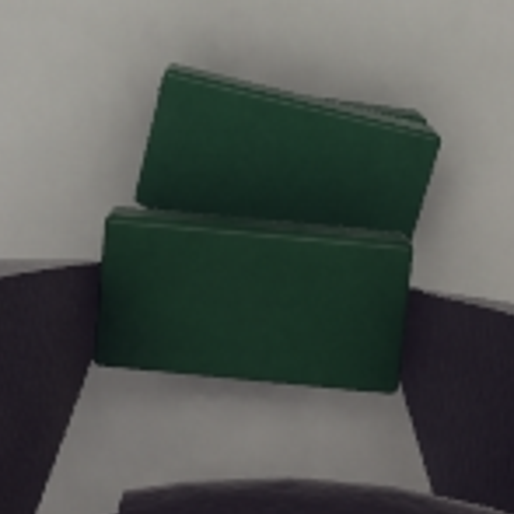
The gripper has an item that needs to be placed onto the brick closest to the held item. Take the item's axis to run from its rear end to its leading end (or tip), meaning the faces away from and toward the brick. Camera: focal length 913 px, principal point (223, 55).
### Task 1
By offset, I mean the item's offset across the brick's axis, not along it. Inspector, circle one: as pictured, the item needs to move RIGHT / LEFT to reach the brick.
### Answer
Right

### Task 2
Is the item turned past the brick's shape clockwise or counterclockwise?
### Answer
counterclockwise

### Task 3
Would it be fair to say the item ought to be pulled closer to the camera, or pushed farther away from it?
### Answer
pulled

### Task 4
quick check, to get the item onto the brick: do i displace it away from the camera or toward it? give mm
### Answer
toward the camera, 15 mm

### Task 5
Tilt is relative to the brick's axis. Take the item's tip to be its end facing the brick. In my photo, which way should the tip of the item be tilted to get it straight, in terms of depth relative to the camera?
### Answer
Toward the camera

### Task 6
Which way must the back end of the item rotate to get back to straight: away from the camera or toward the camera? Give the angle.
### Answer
Away from the camera, 6°
